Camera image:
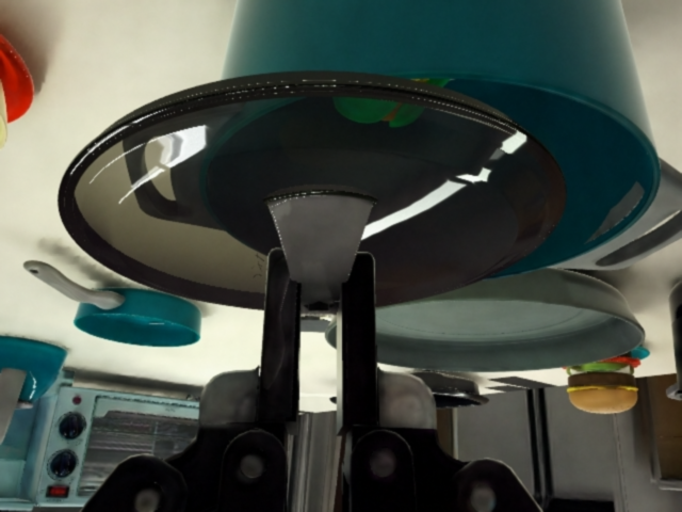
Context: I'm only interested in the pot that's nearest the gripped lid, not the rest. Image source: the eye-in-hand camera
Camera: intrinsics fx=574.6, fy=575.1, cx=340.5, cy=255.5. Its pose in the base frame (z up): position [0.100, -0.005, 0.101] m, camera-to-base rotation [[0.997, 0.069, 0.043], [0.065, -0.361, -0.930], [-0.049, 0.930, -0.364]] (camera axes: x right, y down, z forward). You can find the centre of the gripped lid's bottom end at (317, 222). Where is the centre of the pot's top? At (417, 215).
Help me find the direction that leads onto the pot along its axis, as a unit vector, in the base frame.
[0.00, 0.00, -1.00]

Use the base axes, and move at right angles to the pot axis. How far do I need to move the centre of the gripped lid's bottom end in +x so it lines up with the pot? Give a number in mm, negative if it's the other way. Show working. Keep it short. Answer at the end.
Move right ≈ 25.2 mm, along [1.00, 0.10, 0.00]
Move away from the camera ≈ 10.8 mm, along [0.10, -1.00, 0.00]
x: 25.2 × 1.0 + 10.8 × 0.1 = 26.3 mm
Final answer: 26.3

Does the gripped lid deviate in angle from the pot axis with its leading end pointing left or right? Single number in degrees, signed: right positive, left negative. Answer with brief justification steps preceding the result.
Leading end at (317, 222)
20 mm back along its center line: (318, 300)
If it were straight, that would be at (311, 301)
The difference has a component of 7.4 px right
At about 4.35 px/mm, that's 7.4 / 4.35 = 1.7 mm
Its back end leans asin(1.7 / 20) = 5° that way, so its leading end points left
Final answer: -5

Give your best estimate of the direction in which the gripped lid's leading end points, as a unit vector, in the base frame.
[-0.08, -0.03, -1.00]

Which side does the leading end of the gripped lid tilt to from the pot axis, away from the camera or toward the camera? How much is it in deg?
Away, 1°

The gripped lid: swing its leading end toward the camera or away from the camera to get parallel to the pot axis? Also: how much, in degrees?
Toward, 1°

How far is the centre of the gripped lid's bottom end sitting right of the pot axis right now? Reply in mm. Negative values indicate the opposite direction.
-25.2

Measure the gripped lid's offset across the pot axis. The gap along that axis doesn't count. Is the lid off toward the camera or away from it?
toward

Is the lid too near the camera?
Yes

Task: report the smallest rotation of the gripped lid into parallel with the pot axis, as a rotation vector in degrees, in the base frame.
[2, -5, 0]

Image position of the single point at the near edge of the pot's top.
(448, 72)

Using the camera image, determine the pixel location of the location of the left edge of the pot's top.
(204, 209)

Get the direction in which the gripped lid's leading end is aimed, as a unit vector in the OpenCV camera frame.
[-0.04, -0.92, 0.39]

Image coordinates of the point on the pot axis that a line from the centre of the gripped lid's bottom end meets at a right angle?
(417, 242)

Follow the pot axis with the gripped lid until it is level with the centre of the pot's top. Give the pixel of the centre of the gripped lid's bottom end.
(319, 193)
